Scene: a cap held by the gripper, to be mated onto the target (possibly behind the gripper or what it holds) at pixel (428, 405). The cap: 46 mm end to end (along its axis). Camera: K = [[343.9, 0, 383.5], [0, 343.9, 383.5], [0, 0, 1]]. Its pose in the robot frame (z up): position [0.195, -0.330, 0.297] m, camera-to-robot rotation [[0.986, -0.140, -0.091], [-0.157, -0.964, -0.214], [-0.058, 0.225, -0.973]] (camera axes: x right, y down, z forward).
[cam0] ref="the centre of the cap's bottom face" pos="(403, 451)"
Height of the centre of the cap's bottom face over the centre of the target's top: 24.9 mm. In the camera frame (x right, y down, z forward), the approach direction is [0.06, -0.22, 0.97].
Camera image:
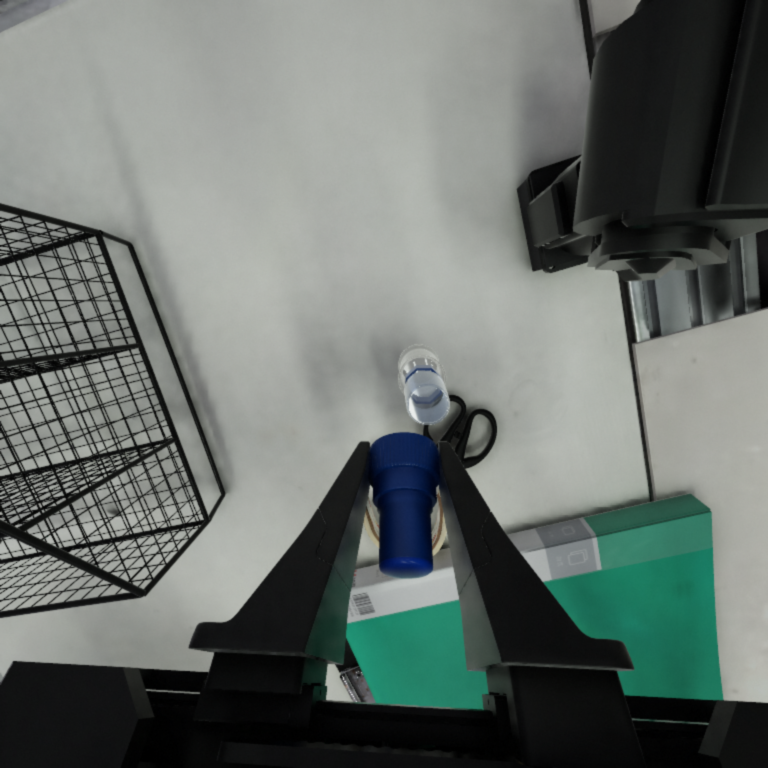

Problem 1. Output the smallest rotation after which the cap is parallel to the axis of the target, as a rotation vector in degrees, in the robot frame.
[-33, 4, 0]
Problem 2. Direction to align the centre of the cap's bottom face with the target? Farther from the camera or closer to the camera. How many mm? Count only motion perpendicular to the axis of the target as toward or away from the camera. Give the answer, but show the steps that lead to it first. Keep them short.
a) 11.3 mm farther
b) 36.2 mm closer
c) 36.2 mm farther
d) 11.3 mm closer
Leading end at (403, 451), target at (428, 405)
Gap along the axis ≈ 24.9 mm
Pushed straight on, it lands at (403, 430)
Its miss has a component of 22.4 px farther from the camera
Scale that way ≈ 1.99 px/mm
Offset = 22.4 / 1.99 = 11.3 mm
So: d
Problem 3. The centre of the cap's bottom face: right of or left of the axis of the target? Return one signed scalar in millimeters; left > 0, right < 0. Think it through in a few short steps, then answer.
Leading end at (403, 451), target at (428, 405)
Gap along the axis ≈ 24.9 mm
Pushed straight on, it lands at (403, 430)
Its miss has a component of 26.9 px left
Scale that way ≈ 2.1 px/mm
Offset = 26.9 / 2.1 = 12.8 mm
So: 12.8
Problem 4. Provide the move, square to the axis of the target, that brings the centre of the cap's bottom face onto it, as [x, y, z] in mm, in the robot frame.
[13.2, 10.7, 0.0]
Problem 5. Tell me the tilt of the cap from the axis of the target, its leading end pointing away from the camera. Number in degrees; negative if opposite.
-33
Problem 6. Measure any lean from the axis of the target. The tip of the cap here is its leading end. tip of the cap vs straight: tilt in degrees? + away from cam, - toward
-33°
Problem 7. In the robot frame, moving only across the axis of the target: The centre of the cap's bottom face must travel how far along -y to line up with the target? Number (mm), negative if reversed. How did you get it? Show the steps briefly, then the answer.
Move right ≈ 12.8 mm, along [1.00, -0.04, 0.00]
Move farther from the camera ≈ -11.2 mm, along [-0.04, -1.00, 0.00]
y: 12.8 × -0.04 + -11.2 × -1.0 = 10.7 mm
So: -10.7
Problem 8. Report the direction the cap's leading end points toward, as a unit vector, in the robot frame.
[0.06, 0.55, -0.84]
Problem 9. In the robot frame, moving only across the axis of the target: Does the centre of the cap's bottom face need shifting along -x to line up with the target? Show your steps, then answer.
Move right ≈ 12.8 mm, along [1.00, -0.04, 0.00]
Move farther from the camera ≈ -11.2 mm, along [-0.04, -1.00, 0.00]
x: 12.8 × 1.0 + -11.2 × -0.04 = 13.2 mm
So: no
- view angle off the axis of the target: 17°
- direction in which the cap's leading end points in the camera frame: [0.02, -0.72, 0.69]
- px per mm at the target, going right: 2.1
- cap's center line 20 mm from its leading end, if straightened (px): (403, 474)
